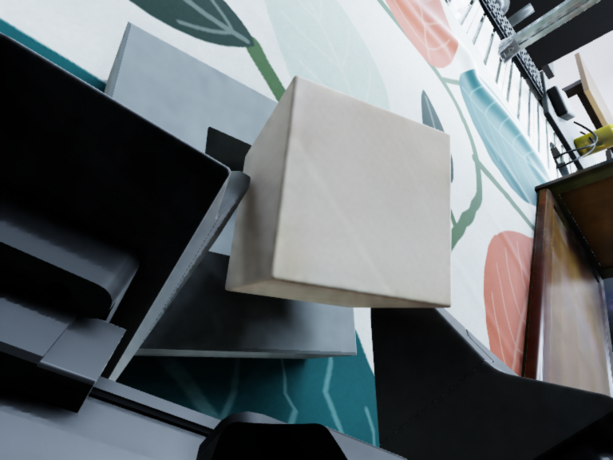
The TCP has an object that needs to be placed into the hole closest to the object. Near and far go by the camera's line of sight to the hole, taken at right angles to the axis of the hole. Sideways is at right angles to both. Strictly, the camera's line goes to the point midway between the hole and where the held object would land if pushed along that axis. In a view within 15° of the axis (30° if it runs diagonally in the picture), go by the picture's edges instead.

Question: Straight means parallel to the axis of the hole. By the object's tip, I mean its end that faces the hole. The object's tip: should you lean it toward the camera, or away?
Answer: toward

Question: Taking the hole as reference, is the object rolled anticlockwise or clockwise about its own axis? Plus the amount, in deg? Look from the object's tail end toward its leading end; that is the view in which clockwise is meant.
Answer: 1° clockwise
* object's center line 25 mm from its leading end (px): x=328, y=218
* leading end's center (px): x=298, y=233
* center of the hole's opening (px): x=260, y=202
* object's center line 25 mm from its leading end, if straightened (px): x=346, y=209
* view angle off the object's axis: 24°
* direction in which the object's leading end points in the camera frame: [-0.39, 0.19, 0.90]
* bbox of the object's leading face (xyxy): [223, 155, 358, 307]
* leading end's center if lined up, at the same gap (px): x=278, y=189
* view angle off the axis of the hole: 40°
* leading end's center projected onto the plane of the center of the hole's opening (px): x=279, y=242

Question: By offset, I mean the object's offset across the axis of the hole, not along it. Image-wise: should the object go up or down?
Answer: Up

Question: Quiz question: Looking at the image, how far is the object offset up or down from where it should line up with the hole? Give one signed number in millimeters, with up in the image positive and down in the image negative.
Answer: -18 mm
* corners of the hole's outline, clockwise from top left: x=208, y=126, x=307, y=169, x=309, y=273, x=193, y=249
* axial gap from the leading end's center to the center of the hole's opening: 13 mm
